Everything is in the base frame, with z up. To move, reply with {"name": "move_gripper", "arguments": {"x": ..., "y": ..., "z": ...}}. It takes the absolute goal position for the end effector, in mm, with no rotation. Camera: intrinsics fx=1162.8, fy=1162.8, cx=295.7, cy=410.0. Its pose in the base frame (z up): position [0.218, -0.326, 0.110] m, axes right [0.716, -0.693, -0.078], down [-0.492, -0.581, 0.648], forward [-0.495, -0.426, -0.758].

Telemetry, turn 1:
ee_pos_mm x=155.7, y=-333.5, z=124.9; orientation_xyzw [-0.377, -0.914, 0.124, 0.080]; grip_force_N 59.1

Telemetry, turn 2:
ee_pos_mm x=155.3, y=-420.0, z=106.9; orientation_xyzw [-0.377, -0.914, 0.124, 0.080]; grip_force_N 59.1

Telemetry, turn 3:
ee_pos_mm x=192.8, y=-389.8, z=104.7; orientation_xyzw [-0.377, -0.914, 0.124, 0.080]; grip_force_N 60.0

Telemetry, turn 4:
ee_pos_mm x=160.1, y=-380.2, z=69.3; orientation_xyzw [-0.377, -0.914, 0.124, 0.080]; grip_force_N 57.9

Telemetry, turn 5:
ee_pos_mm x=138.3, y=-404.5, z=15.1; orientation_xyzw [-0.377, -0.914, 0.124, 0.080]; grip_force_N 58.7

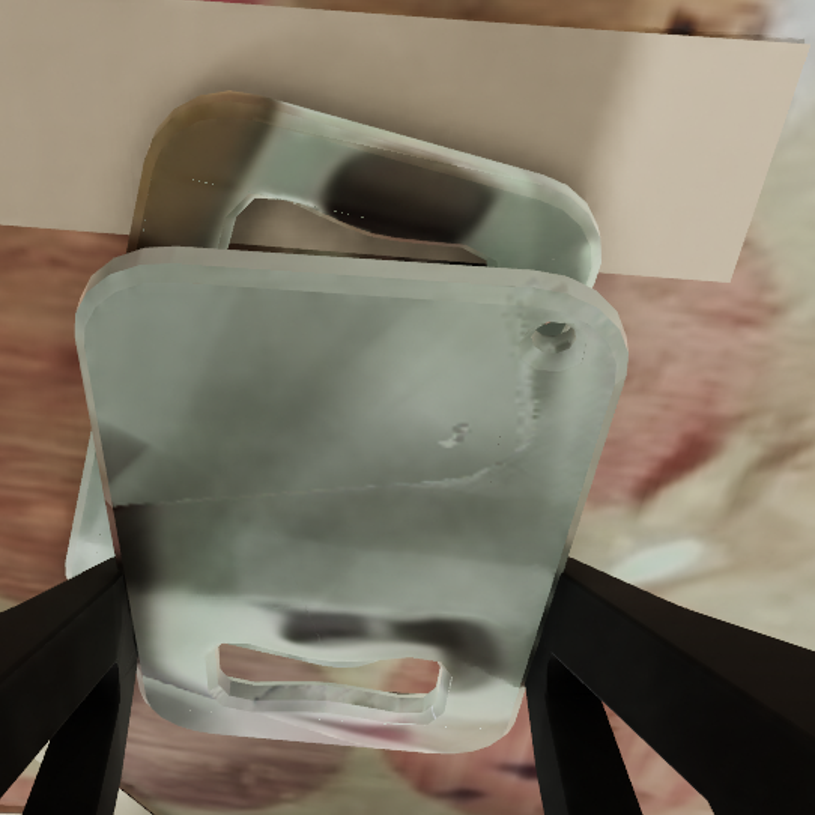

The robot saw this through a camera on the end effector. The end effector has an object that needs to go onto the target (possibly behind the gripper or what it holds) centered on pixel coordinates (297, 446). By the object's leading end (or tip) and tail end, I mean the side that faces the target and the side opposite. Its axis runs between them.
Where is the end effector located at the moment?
x=138.3, y=-404.5, z=15.1
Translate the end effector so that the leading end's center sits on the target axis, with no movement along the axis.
{"name": "move_gripper", "arguments": {"x": 134.4, "y": -400.6, "z": 15.1}}
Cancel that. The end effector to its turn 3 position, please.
{"name": "move_gripper", "arguments": {"x": 192.8, "y": -389.8, "z": 104.7}}
